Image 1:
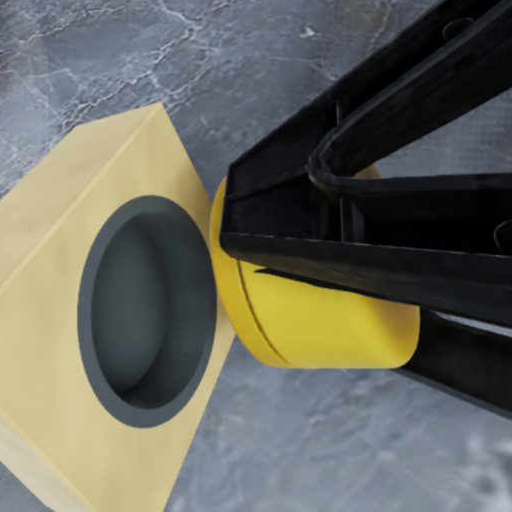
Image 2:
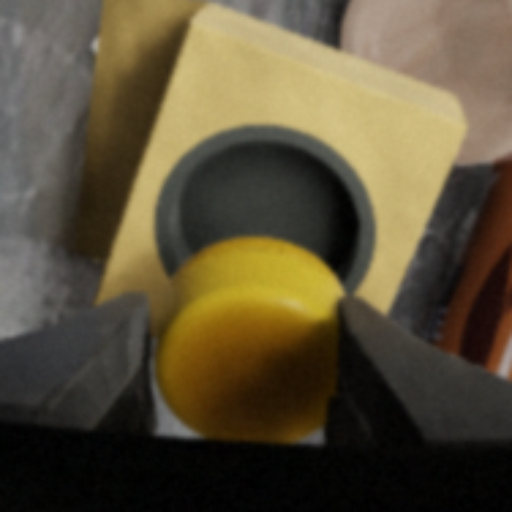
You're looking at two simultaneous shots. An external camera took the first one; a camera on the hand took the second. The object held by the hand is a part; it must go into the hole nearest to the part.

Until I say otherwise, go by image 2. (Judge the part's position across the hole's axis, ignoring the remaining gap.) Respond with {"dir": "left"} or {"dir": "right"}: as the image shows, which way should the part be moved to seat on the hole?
{"dir": "left"}
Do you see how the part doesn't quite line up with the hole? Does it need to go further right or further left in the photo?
It needs to go further left.
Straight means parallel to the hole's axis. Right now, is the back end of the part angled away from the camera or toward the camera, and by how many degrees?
Away from the camera, 6 degrees
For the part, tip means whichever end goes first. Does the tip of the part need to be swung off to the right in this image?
Yes.
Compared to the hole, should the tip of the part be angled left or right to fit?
Right.
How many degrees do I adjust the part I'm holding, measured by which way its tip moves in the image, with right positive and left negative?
6°
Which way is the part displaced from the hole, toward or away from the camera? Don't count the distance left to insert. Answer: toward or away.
away
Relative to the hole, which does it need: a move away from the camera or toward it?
toward
